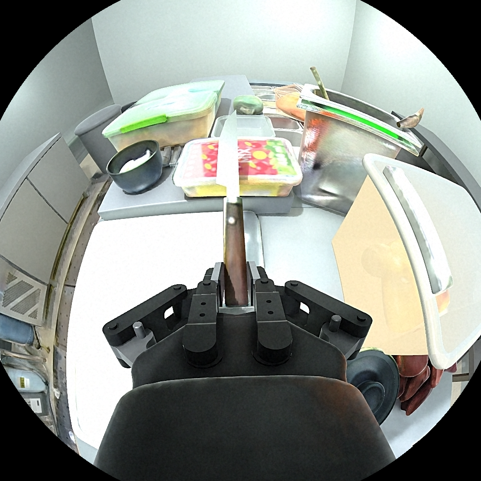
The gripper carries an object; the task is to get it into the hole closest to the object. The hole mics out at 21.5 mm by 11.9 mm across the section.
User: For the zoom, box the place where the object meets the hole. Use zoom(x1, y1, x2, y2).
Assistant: zoom(200, 220, 320, 340)
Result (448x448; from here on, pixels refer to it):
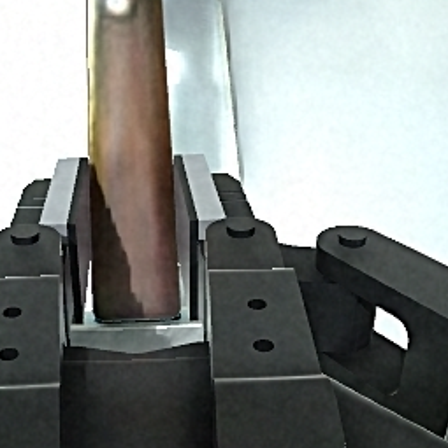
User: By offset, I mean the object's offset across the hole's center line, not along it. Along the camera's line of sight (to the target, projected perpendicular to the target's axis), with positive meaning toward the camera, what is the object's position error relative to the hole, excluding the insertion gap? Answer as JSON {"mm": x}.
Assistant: {"mm": 7}
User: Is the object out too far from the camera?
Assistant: No
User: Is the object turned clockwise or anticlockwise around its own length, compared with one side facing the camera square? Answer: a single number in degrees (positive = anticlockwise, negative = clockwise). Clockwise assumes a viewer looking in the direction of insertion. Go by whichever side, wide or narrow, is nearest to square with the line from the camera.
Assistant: -1
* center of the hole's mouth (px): x=137, y=317
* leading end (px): x=137, y=317
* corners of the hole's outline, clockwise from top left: x=96, y=313, x=180, y=310, x=182, y=320, x=92, y=323
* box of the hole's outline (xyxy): [92, 310, 182, 323]
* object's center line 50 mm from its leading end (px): x=128, y=108
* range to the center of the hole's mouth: 17.4 cm
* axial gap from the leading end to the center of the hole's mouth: 0.001 m
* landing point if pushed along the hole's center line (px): x=137, y=323
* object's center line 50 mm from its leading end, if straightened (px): x=128, y=109
